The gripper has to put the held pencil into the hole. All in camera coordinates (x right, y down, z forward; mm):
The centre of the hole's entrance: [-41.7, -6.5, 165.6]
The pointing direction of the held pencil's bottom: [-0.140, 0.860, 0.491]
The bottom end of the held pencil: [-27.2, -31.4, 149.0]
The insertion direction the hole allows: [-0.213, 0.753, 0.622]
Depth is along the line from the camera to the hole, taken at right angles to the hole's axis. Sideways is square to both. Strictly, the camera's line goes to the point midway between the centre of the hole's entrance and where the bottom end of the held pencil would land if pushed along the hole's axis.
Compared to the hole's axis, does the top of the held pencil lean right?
no

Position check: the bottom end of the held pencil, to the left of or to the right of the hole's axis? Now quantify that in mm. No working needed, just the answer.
8.1 mm right

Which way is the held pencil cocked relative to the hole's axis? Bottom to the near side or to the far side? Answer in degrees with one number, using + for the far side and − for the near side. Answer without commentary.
-10

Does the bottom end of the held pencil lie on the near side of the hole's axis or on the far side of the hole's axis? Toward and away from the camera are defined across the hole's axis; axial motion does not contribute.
far side
